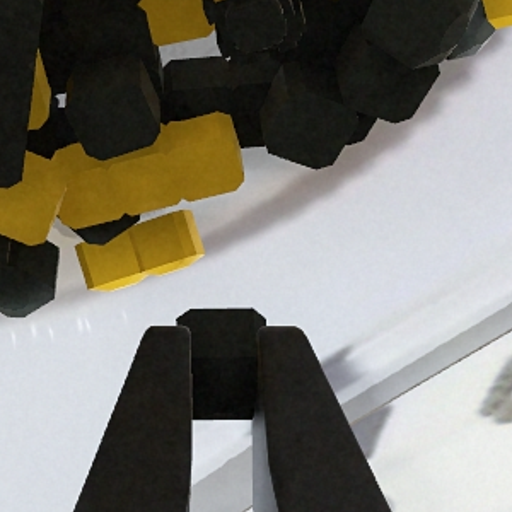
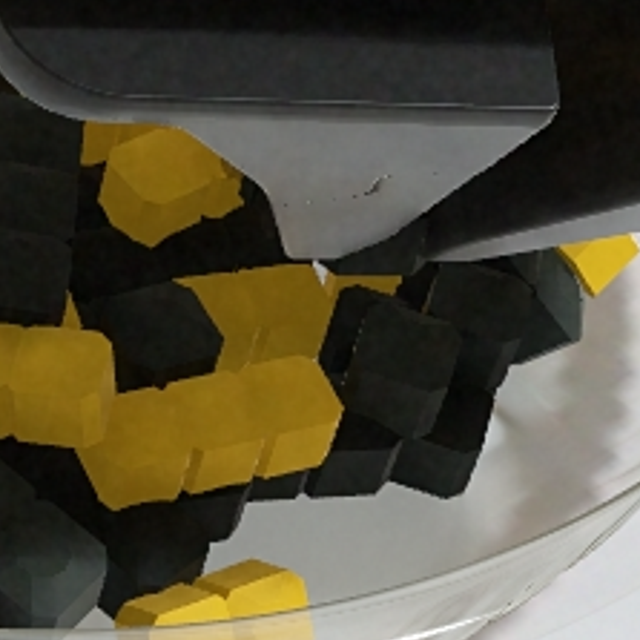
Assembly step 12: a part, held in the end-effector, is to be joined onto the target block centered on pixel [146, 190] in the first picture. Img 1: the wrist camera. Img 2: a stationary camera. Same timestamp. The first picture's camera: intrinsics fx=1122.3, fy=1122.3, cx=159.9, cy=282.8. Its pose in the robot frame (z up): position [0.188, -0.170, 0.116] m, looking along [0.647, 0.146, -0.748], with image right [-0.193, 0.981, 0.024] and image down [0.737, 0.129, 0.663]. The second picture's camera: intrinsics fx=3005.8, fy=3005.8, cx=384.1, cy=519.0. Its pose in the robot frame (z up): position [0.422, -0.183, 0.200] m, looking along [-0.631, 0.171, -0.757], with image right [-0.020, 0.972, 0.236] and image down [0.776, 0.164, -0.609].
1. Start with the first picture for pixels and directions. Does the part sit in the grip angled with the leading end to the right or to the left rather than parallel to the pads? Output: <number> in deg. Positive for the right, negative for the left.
0
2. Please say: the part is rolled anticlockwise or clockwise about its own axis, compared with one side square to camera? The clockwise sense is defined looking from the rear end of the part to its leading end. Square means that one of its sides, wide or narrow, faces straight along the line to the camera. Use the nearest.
clockwise
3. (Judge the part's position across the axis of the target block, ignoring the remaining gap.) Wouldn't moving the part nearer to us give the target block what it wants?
Yes
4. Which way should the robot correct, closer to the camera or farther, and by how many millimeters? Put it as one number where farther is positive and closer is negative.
-1.9 mm
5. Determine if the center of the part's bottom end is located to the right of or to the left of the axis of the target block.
right
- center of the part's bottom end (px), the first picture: (220, 340)
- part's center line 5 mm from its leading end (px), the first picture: (222, 378)
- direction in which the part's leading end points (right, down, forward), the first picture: [0.00, -0.67, 0.74]
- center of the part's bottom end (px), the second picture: (364, 234)
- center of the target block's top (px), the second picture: (219, 402)
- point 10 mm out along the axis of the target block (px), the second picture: (243, 321)
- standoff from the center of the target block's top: 22.1 mm
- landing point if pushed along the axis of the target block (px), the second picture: (302, 418)
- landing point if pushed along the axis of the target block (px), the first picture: (207, 200)
